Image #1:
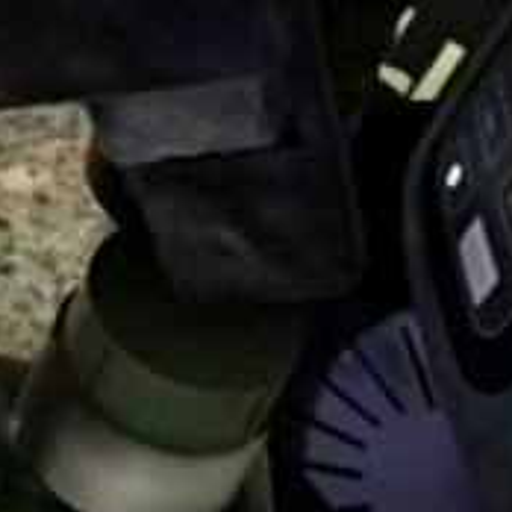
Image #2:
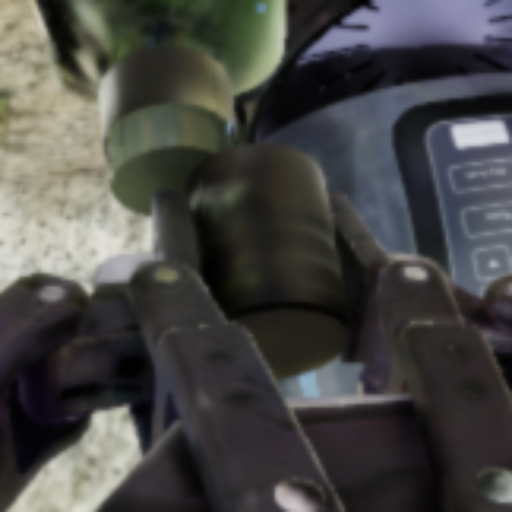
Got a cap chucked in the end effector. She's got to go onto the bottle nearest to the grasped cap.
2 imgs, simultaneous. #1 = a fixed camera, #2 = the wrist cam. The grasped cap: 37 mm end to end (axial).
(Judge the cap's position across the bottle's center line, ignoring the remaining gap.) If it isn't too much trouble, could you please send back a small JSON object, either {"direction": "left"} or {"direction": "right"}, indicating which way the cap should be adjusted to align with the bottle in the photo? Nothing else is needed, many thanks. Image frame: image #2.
{"direction": "left"}
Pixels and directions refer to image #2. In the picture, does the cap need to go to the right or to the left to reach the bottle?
It needs to go to the left.
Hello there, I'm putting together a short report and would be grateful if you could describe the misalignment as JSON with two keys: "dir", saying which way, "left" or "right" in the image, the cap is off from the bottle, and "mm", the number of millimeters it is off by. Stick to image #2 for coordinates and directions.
{"dir": "right", "mm": 17.2}
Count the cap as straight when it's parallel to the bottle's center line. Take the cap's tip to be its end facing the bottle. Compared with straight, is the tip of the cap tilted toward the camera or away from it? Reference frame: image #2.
The tip is tilted 5° away from the camera.
